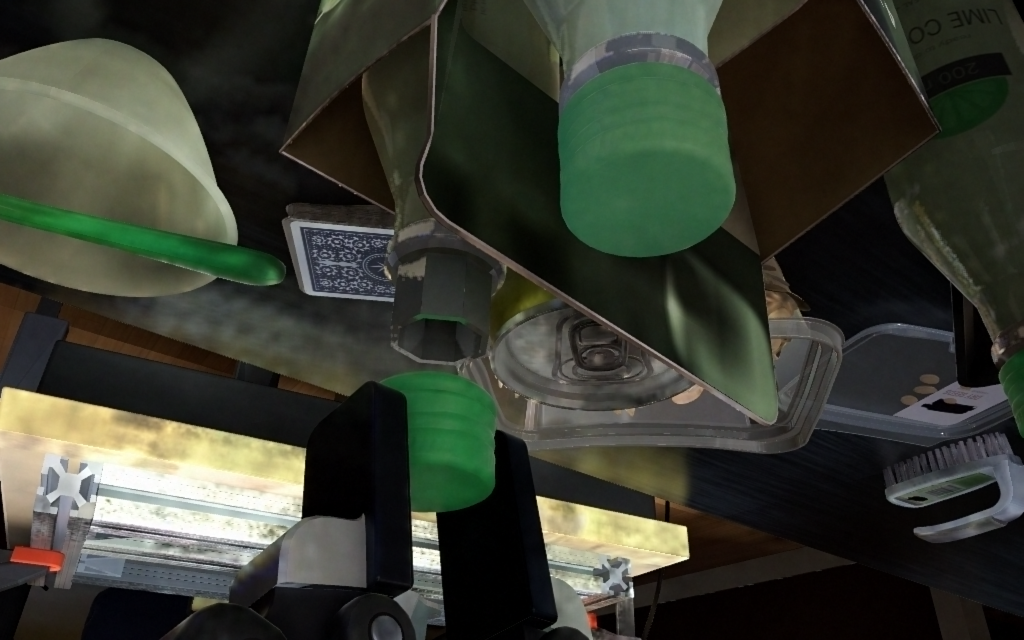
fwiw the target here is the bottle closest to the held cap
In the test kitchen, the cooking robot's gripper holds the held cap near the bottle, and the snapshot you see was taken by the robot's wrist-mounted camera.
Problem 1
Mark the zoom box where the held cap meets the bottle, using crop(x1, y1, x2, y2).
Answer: crop(250, 300, 540, 590)
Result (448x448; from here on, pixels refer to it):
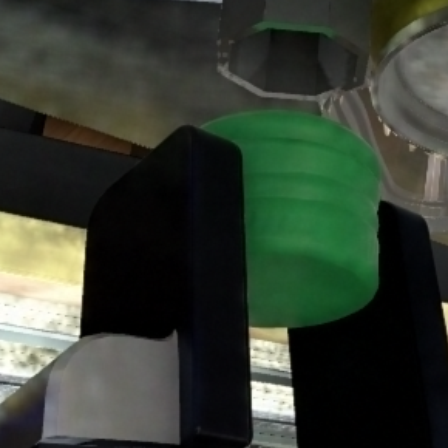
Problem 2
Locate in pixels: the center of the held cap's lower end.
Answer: [277, 155]
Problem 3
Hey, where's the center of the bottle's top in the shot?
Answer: [292, 63]
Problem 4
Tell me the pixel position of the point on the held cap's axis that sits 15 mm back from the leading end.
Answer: [270, 268]
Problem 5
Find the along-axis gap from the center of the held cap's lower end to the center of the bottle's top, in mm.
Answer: 12.1 mm
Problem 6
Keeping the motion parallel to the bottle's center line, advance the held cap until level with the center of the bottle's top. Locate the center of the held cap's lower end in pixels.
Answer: [285, 72]
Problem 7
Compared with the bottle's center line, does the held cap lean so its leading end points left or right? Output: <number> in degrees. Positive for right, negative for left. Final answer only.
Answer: -2
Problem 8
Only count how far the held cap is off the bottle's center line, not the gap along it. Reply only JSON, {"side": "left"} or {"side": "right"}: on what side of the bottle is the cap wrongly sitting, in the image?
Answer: {"side": "left"}
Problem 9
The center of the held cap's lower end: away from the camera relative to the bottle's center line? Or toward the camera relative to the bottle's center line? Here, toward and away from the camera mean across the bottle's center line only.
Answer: Away
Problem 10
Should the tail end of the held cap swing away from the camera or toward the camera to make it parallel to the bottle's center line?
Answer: Away
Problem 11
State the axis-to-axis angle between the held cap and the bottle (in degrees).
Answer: 3°
